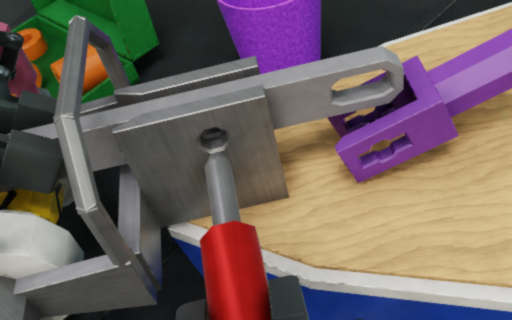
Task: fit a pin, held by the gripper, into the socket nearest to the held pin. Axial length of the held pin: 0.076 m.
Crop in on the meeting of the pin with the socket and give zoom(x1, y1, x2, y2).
zoom(150, 100, 270, 220)
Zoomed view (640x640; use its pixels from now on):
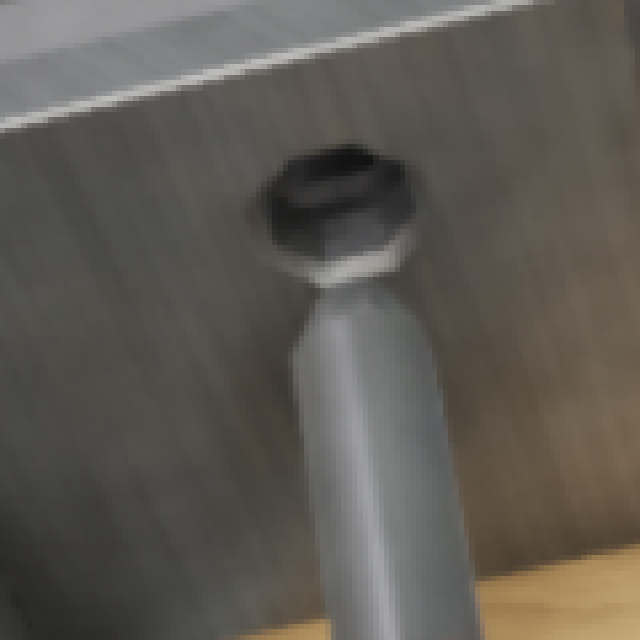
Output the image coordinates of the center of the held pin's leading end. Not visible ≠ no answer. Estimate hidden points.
(353, 300)
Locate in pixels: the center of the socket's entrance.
(340, 214)
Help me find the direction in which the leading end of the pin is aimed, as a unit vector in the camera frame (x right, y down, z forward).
[-0.16, -0.71, 0.68]
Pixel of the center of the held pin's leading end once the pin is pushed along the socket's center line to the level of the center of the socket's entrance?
(344, 234)
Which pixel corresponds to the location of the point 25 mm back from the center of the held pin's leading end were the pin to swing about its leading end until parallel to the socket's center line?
(391, 618)
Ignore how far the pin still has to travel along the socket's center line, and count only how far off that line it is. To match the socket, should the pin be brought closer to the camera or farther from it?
Closer
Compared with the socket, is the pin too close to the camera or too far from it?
Too far
